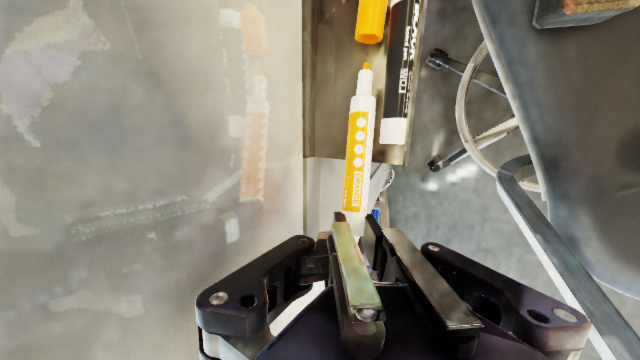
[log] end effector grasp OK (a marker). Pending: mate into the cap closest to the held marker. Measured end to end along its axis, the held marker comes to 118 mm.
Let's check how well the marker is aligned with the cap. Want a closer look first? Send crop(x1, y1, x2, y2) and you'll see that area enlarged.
crop(320, 10, 430, 120)
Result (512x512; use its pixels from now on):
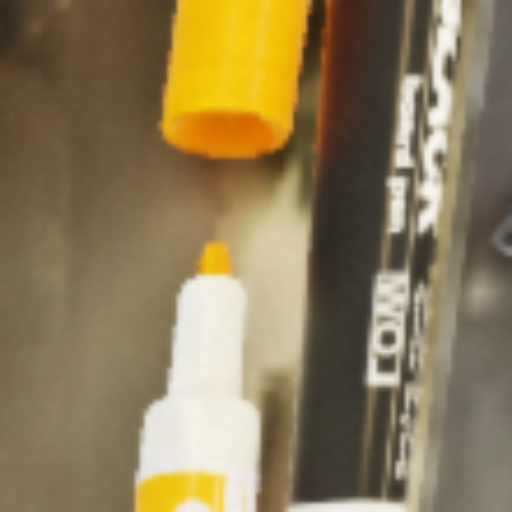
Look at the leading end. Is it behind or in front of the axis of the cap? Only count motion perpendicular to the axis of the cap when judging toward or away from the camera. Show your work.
Leading end at (216, 245), cap at (224, 133)
Gap along the axis ≈ 13.2 mm
Pushed straight in, it lands at (230, 147)
Its miss has a component of 13.0 px away from the viewer
Scale that way ≈ 2.76 px/mm
Offset = 13.0 / 2.76 = 4.7 mm
Answer: behind
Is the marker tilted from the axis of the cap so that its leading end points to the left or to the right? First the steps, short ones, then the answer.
Leading end at (216, 245)
30 mm back along its center line: (199, 447)
If it were straight, that would be at (187, 457)
The difference has a component of 10.4 px to the right
At about 6.75 px/mm, that's 10.4 / 6.75 = 1.5 mm
Its back end leans asin(1.5 / 30) = 3° that way, so its leading end points to the left
Answer: left
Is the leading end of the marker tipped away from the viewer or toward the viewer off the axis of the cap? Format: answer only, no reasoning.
away
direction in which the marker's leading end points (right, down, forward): [0.09, -1.00, 0.02]
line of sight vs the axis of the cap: 70 degrees
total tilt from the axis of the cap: 13 degrees
